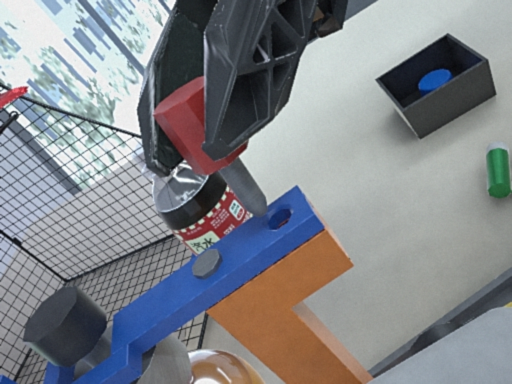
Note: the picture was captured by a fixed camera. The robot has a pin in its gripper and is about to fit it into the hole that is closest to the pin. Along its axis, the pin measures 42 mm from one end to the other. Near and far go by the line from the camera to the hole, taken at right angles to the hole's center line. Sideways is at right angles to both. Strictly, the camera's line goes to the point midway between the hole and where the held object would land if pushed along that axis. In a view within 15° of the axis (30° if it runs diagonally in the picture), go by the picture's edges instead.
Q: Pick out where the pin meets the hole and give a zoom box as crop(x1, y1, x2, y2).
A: crop(170, 130, 310, 270)
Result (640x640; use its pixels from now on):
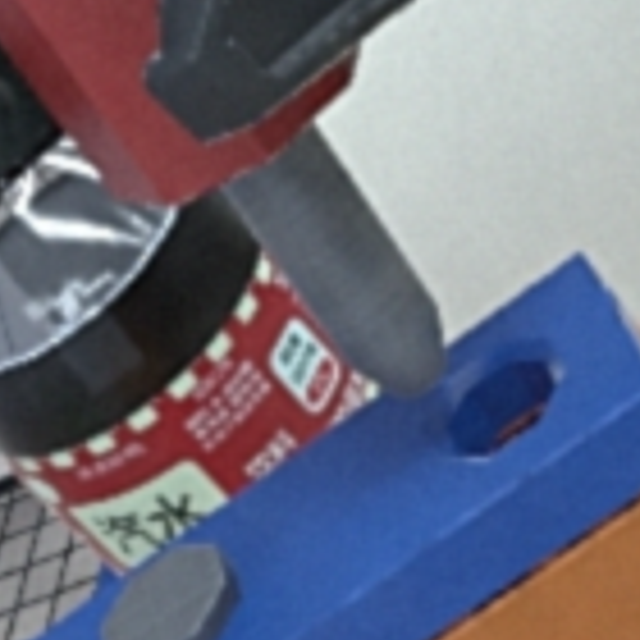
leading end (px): (422,380)
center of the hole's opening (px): (493,398)
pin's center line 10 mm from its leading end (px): (342,262)
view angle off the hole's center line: 56°
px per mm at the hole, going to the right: 15.2
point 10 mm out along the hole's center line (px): (409,297)
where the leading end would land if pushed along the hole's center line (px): (461,425)

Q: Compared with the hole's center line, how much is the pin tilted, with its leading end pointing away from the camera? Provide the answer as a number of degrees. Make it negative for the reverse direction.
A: -5

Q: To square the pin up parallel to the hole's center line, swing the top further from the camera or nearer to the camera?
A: nearer

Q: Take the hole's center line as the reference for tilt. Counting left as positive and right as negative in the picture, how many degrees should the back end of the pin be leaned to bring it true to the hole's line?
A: 5°

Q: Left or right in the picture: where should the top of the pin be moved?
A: Left
